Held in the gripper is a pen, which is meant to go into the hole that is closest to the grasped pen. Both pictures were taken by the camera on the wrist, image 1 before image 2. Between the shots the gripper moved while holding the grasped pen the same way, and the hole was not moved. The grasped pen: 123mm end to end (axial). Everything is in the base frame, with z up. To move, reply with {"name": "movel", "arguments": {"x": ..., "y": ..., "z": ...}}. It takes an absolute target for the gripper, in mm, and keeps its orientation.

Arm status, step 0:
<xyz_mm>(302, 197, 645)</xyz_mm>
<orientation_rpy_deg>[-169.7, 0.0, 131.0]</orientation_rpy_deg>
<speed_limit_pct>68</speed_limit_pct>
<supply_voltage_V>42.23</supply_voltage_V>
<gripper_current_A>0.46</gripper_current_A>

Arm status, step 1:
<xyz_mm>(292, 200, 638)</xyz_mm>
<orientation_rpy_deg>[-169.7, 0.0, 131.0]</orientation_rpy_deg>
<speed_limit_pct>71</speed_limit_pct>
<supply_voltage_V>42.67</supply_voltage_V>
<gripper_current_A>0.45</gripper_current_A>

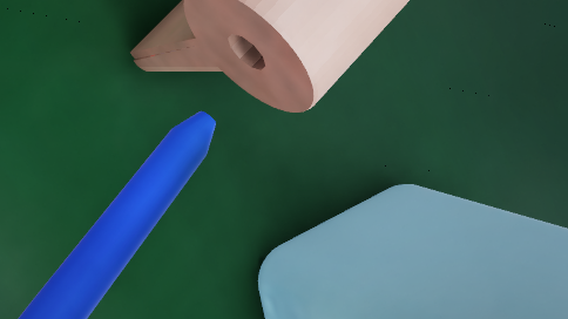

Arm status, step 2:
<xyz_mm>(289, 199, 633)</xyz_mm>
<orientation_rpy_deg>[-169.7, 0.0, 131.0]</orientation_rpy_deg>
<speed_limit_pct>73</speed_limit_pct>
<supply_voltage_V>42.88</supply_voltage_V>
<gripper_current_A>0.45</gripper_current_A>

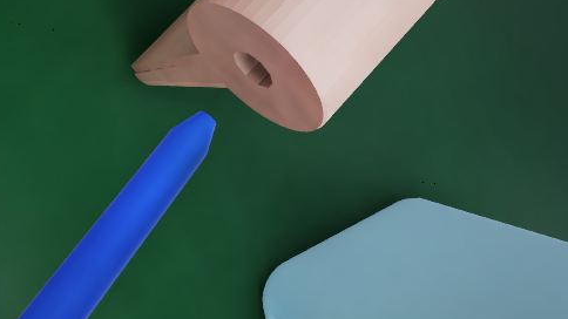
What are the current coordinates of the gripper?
(289, 199, 633)
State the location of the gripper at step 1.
(292, 200, 638)
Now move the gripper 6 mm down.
{"name": "movel", "arguments": {"x": 289, "y": 199, "z": 627}}
